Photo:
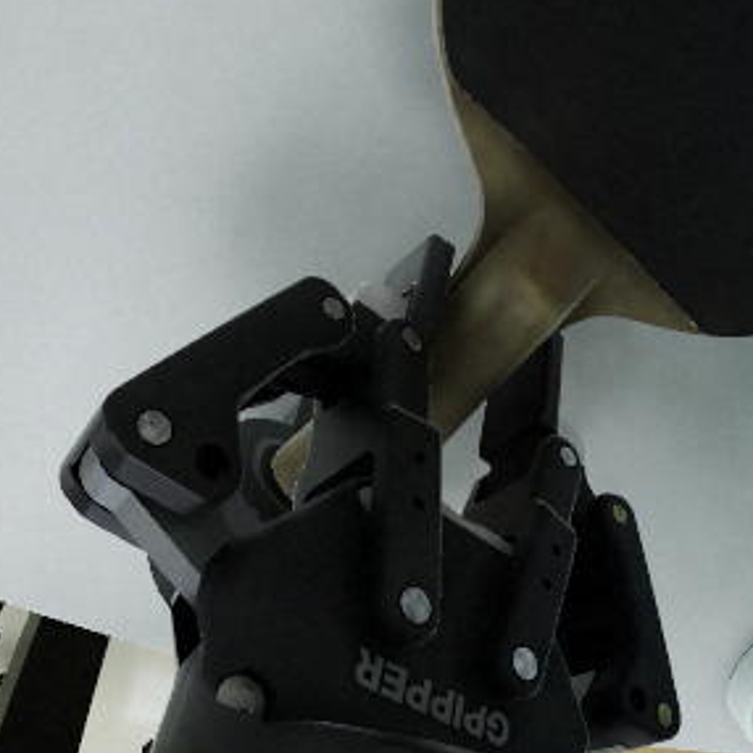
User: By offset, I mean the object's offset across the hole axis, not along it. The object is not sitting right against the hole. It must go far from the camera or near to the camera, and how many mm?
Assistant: Far from the camera, by 7.6 mm.
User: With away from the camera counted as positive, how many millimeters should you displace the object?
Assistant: 7.6 mm
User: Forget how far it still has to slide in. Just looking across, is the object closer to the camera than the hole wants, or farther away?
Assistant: closer
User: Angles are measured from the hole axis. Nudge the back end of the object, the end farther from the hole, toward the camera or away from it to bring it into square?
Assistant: Toward the camera
